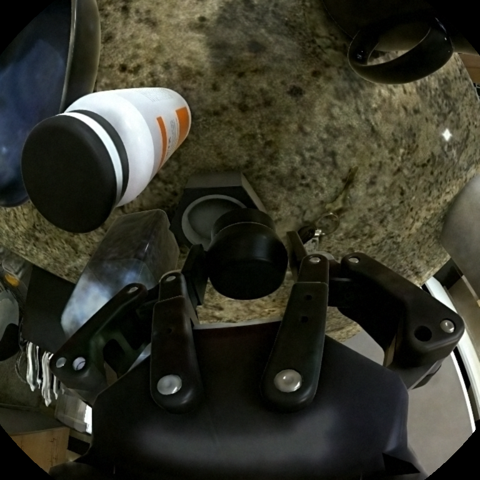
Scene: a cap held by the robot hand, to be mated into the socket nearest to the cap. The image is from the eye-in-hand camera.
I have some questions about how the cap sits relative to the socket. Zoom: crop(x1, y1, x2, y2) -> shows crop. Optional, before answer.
crop(130, 160, 360, 390)
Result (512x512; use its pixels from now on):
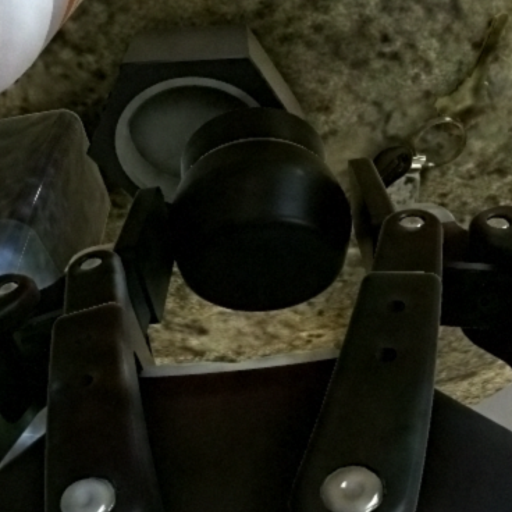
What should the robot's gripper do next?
Tilt the cap's tail end 3.6° toward the camera, pivoting on its leading end. Move the cap 19.8 mm left and 0.7 mm toward the camera. Then push it straight in.
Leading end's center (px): (254, 166)
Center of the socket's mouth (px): (194, 148)
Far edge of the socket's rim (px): (197, 201)
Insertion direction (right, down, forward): [-0.03, -0.65, 0.76]
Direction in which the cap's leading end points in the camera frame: [-0.05, -0.69, 0.72]
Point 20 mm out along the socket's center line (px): (191, 188)
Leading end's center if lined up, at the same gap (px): (193, 164)
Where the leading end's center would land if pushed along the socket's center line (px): (253, 150)
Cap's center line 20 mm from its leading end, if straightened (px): (257, 208)
